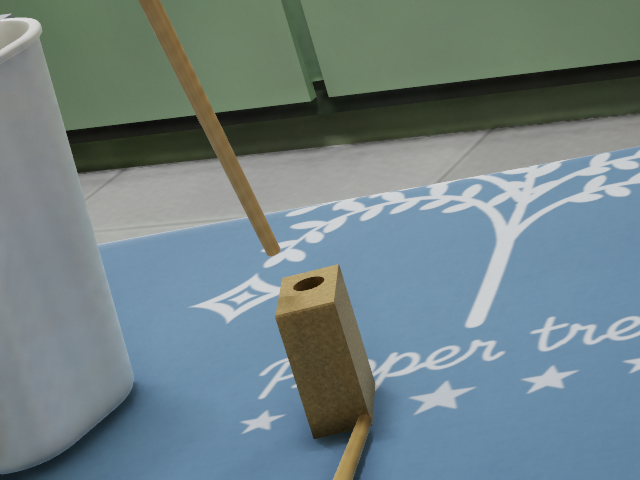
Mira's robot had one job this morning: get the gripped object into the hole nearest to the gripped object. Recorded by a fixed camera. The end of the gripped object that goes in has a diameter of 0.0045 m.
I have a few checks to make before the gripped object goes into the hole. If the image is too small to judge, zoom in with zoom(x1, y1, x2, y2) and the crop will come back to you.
zoom(200, 150, 400, 350)
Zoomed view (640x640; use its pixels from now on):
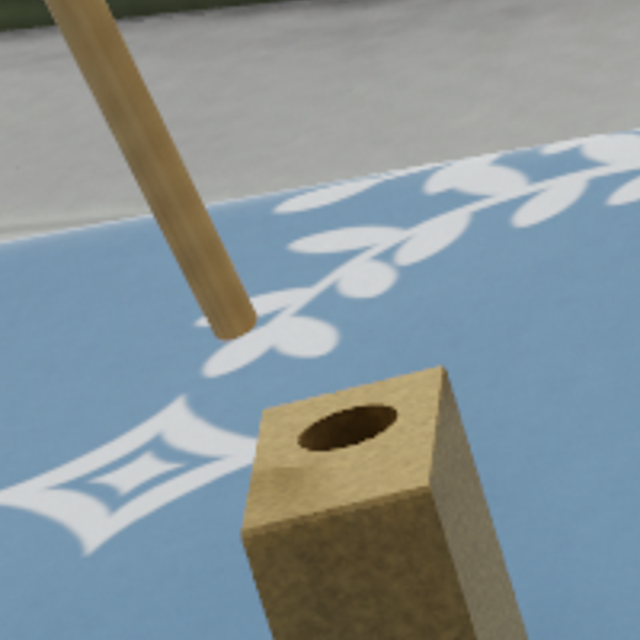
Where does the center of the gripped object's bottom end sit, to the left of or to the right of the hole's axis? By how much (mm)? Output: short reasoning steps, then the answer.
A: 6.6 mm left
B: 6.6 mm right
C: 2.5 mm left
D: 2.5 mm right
Leading end at (238, 330), hole at (347, 427)
Gap along the axis ≈ 12.8 mm
Pushed straight in, it lands at (279, 461)
Its miss has a component of 75.1 px to the left
Scale that way ≈ 11.38 px/mm
Offset = 75.1 / 11.38 = 6.6 mm
Answer: A
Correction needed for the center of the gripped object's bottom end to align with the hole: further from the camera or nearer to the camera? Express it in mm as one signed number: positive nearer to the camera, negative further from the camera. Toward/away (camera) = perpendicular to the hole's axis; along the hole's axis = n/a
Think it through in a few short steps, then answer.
Leading end at (238, 330), hole at (347, 427)
Gap along the axis ≈ 12.8 mm
Pushed straight in, it lands at (279, 461)
Its miss has a component of 12.2 px nearer to the camera
Scale that way ≈ 4.04 px/mm
Offset = 12.2 / 4.04 = 3.0 mm
Answer: -3.0
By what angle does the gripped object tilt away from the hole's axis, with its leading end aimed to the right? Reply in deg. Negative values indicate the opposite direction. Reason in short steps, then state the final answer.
Leading end at (238, 330)
20 mm back along its center line: (142, 137)
If it were straight, that would be at (173, 122)
The difference has a component of 33.5 px to the left
At about 11.61 px/mm, that's 33.5 / 11.61 = 2.9 mm
Its back end leans asin(2.9 / 20) = 8° that way, so its leading end points to the right
Answer: 8
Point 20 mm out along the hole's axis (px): (284, 222)
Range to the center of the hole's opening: 65.7 cm
